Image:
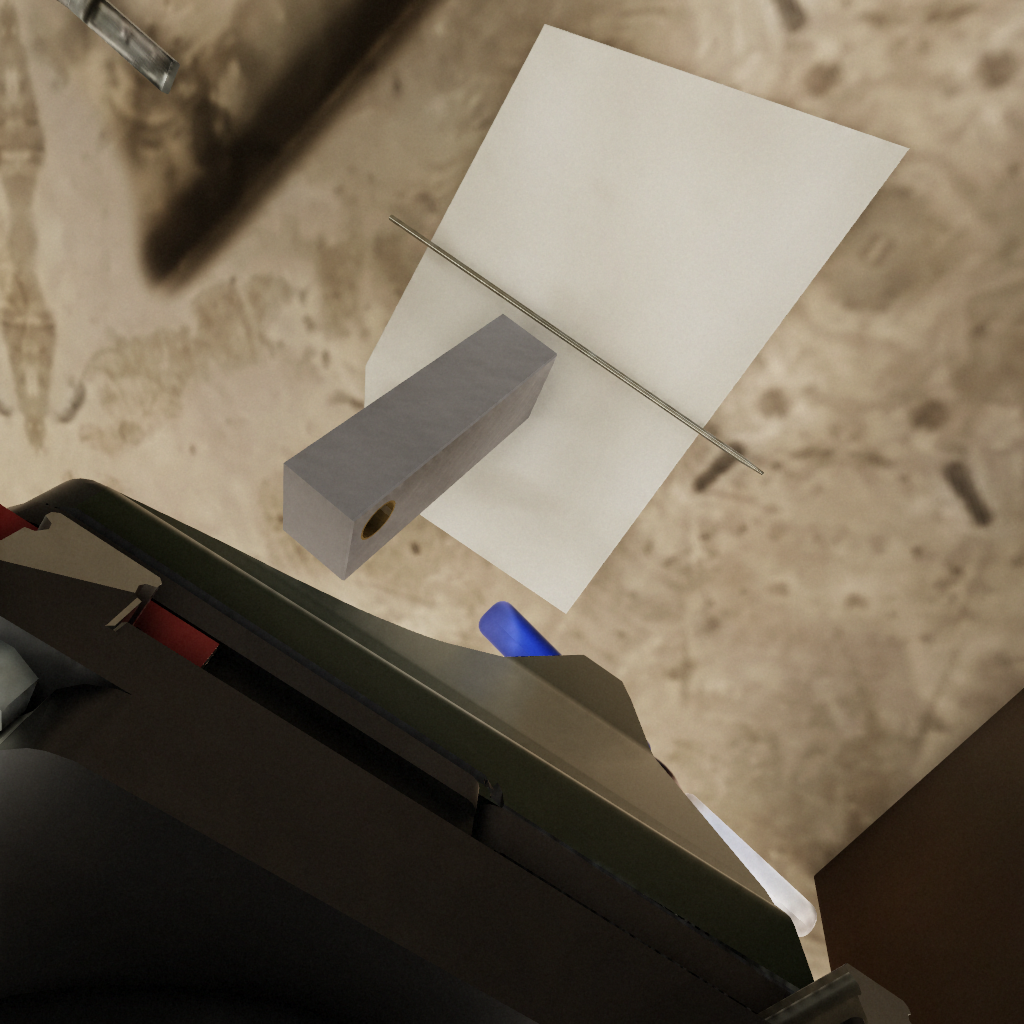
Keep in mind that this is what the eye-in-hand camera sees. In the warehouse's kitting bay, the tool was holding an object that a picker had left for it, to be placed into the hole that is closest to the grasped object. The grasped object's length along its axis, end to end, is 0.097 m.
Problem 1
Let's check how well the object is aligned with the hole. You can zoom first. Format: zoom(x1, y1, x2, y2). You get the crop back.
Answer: zoom(330, 450, 600, 720)
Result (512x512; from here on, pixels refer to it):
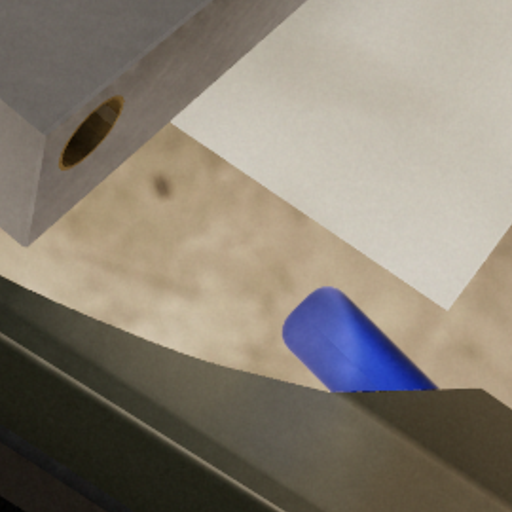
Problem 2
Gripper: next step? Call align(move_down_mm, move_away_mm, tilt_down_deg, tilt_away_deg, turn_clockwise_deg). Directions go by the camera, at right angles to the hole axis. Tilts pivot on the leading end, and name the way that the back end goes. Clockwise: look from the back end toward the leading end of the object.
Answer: align(0.0, -2.7, -4, 0, 0)
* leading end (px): (298,304)
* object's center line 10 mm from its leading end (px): (355,359)
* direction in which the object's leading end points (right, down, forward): [-0.73, -0.67, 0.16]
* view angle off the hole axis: 73.1 degrees
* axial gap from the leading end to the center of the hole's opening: 34.5 mm
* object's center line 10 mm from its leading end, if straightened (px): (359,354)
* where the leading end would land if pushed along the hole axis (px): (96,136)
